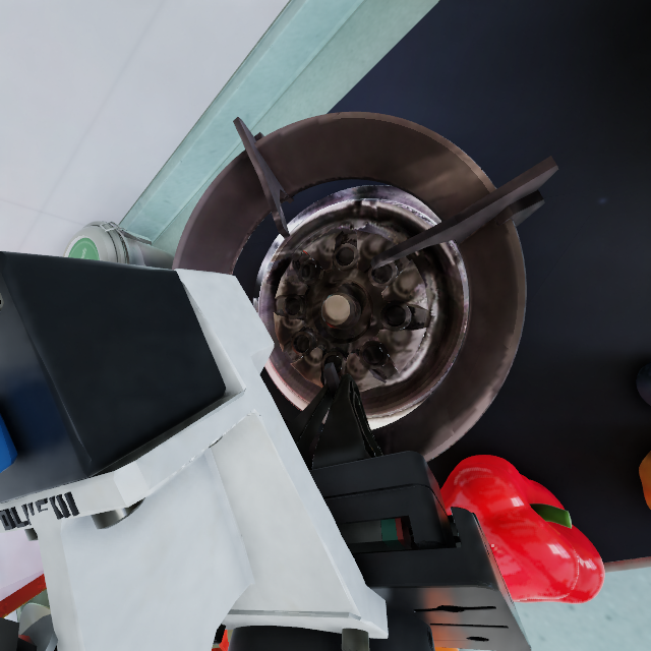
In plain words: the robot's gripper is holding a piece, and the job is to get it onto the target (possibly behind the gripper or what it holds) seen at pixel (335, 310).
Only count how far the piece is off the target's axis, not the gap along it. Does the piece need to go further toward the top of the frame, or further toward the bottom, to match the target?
Further toward the bottom
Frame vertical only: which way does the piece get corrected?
Toward the bottom
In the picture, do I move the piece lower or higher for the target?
Move it lower in the picture.
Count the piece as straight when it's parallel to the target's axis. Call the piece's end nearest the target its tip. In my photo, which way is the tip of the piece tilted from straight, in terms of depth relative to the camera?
Away from the camera
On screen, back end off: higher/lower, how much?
Higher, 3°
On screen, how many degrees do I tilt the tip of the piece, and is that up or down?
3°, up
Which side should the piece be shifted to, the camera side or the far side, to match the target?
The camera side, 3.0 mm.
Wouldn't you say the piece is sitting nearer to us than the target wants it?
No
